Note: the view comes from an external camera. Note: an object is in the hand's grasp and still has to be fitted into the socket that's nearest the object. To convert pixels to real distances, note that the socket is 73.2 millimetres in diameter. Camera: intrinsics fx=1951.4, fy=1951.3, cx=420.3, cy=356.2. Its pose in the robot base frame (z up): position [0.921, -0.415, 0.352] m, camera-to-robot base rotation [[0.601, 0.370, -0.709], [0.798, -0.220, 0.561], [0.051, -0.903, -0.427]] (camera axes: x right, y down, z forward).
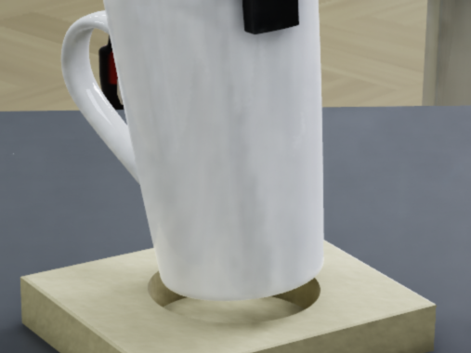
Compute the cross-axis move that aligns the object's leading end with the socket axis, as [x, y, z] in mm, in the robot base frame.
[-6.2, -0.1, 0.0]
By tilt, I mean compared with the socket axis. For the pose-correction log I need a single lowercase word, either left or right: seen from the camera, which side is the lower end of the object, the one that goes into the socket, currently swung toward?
right
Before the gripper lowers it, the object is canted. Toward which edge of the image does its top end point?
Left
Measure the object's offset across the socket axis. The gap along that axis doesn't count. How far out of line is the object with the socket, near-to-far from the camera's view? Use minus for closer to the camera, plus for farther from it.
-5.2 mm
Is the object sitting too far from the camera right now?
No
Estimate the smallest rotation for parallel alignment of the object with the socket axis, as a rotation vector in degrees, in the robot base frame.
[-5, 5, 0]
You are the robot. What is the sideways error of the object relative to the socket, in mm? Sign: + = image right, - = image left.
+3.4 mm
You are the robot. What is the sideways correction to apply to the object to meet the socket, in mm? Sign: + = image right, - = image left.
-3.4 mm
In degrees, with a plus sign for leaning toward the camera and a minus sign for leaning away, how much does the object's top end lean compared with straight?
-2°
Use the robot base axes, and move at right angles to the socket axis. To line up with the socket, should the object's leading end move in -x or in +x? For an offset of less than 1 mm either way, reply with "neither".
-x
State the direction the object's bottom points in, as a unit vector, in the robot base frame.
[0.09, 0.08, -0.99]
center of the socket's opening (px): [234, 287]
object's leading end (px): [243, 271]
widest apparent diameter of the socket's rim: 172 px
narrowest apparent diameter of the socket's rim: 69 px
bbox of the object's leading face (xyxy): [161, 242, 323, 302]
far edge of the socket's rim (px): [235, 254]
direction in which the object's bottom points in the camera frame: [0.07, 0.91, 0.40]
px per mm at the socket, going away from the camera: 0.9
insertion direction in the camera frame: [-0.05, 0.90, 0.43]
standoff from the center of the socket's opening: 0.96 cm
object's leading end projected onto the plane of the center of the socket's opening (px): [242, 292]
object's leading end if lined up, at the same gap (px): [234, 266]
